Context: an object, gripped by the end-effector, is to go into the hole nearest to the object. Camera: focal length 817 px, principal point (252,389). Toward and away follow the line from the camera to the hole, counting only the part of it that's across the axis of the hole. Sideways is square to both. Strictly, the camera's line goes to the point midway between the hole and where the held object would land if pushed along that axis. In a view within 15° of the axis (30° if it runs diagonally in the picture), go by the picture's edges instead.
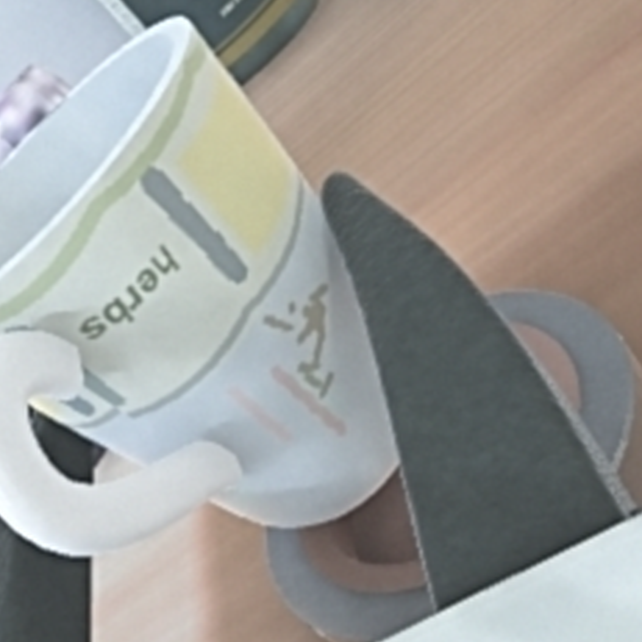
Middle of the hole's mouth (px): (422,445)
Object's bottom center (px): (334,438)
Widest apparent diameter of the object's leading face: 205 px
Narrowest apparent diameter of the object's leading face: 125 px
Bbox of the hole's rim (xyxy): [316, 341, 549, 565]
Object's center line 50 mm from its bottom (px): (186,302)
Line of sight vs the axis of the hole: 51.7°
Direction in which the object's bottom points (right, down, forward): [0.64, 0.57, 0.51]
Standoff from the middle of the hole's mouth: 4.4 mm
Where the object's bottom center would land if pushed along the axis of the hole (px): (345,449)
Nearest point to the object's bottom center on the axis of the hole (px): (410,433)
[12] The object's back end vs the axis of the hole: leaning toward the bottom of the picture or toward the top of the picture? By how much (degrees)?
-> Down, 0.8°
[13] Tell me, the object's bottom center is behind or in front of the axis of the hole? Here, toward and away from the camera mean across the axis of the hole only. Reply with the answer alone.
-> Behind
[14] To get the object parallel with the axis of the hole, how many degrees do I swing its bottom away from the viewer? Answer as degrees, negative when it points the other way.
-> -3.7
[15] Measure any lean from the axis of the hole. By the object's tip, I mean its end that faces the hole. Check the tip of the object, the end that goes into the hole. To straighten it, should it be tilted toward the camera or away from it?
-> Toward the camera
